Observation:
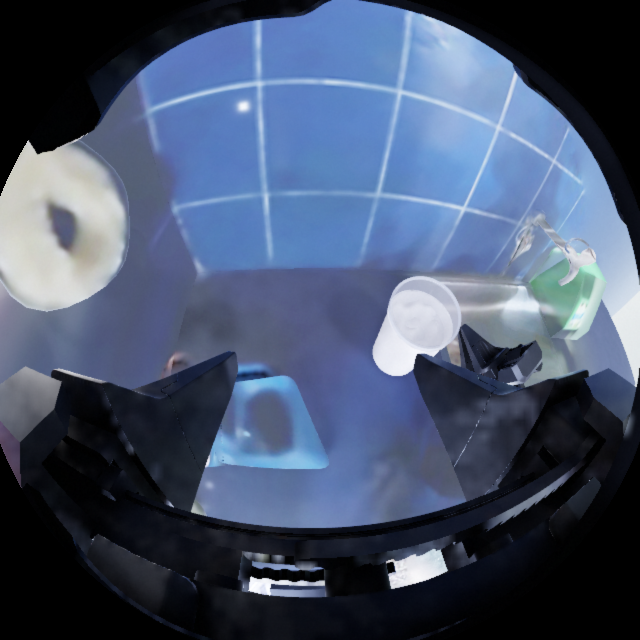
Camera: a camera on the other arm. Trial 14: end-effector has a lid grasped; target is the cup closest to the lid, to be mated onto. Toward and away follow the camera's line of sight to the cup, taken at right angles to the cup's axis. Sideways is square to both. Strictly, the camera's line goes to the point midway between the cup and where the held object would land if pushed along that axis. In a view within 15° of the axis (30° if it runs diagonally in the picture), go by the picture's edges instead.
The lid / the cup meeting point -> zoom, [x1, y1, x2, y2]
[360, 270, 470, 380]
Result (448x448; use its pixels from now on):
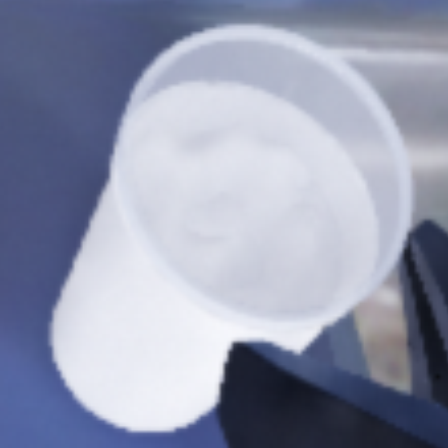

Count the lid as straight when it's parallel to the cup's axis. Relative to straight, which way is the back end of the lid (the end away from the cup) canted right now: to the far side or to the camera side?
Camera side

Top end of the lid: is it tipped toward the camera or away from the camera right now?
toward

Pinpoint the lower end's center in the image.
(266, 174)

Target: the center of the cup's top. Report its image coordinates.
(252, 197)

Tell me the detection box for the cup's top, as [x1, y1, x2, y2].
[112, 80, 378, 333]

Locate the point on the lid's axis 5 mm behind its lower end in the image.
(270, 169)

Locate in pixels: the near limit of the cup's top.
(179, 295)

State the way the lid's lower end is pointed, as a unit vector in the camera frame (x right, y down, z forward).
[0.07, 0.35, 0.93]

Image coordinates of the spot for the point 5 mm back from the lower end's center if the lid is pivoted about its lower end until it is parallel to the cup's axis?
(271, 166)

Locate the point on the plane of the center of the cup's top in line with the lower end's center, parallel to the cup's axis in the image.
(251, 195)
